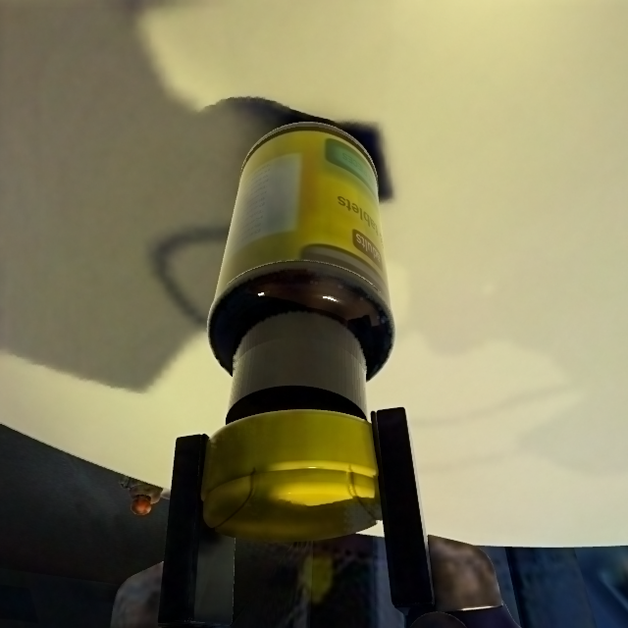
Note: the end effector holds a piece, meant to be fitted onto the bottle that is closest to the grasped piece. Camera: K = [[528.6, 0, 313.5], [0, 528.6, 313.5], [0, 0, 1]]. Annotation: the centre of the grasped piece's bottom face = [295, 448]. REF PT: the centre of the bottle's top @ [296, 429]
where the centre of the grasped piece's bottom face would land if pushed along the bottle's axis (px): [296, 434]
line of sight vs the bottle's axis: 58°
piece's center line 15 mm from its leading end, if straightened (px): [291, 512]
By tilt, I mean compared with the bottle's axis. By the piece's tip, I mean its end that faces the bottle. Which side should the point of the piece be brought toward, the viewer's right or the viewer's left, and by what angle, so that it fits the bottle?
The viewer's right, 5°
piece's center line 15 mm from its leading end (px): [297, 515]
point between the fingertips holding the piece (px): [296, 432]
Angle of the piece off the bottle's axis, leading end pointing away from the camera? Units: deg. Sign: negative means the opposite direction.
-8
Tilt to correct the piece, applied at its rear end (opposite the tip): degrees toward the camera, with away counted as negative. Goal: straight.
8°
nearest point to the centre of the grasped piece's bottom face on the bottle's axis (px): [295, 443]
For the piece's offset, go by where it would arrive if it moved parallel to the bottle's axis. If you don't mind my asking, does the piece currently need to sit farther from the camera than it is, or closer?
closer
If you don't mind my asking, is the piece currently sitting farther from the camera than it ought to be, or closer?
farther
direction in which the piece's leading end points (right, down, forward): [-0.06, -0.81, 0.59]
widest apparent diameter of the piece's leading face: 177 px
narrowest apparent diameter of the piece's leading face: 68 px
